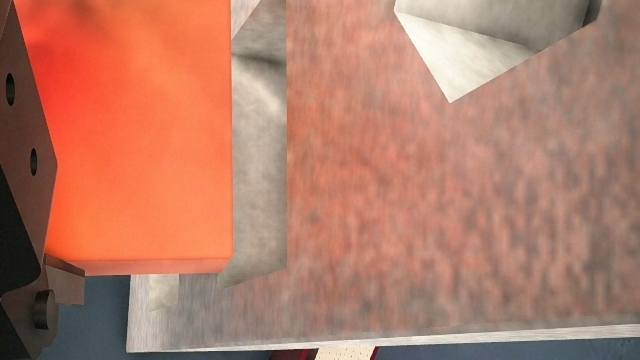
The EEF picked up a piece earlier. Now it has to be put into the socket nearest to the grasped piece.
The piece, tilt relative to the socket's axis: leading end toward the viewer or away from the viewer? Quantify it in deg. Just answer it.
13° toward

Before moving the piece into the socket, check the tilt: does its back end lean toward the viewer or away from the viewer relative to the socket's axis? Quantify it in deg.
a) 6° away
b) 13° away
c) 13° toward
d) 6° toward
b

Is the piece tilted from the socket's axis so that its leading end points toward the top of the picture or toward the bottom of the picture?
Up

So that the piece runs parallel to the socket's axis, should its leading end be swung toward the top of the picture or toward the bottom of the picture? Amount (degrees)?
7° down

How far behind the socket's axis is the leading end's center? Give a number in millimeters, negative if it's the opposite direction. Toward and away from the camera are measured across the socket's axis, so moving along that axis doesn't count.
-4

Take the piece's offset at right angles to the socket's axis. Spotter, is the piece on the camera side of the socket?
Yes

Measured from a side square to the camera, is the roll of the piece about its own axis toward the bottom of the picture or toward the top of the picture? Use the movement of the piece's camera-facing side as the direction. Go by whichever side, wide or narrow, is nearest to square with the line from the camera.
Up

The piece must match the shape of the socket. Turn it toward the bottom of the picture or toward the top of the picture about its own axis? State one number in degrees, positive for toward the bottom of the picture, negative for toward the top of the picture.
-3
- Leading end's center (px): (228, 124)
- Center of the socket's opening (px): (249, 138)
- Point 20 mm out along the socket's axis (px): (155, 125)
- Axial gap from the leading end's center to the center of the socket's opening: 6 mm
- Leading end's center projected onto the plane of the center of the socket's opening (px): (256, 128)
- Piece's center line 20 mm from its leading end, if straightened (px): (127, 109)
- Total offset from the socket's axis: 5 mm
